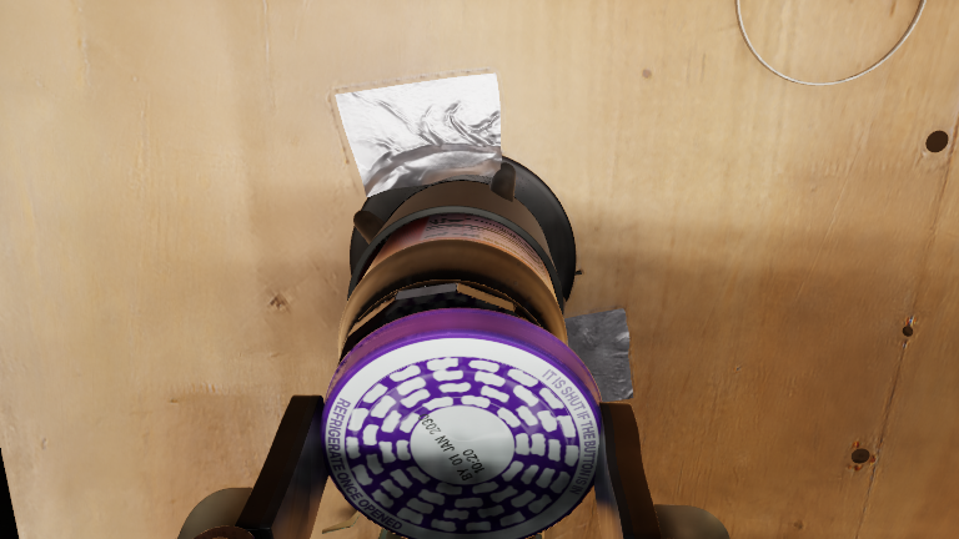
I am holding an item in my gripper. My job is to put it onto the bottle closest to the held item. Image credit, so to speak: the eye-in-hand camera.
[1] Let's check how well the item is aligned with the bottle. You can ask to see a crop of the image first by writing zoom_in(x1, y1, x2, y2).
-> zoom_in(210, 109, 640, 539)
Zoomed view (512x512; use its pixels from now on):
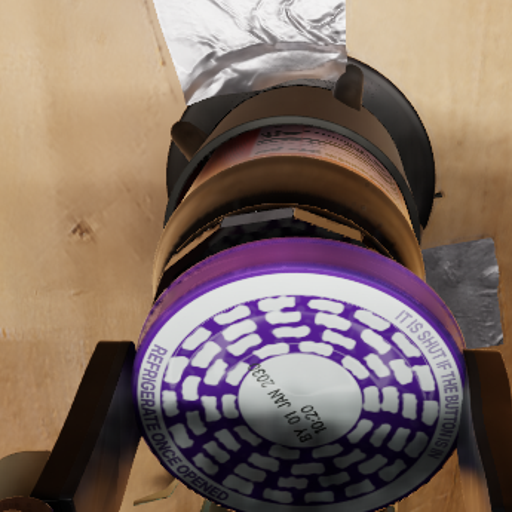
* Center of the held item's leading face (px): (301,377)
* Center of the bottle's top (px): (279,347)
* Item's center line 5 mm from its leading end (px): (300,394)
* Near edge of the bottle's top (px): (290,217)
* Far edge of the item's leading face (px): (290,493)
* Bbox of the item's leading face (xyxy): [137, 234, 468, 494]
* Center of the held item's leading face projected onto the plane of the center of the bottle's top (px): (303,347)
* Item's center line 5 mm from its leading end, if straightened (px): (301,390)

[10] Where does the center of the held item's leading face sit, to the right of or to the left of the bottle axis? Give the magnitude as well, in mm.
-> 5.2 mm right

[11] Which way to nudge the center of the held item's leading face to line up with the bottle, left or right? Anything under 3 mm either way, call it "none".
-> Left
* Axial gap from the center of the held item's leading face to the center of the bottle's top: 12.8 mm

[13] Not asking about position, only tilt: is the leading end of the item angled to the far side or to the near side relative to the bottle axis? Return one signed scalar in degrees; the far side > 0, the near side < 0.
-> -11
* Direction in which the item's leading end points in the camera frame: [0.02, -0.45, 0.89]
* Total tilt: 11°
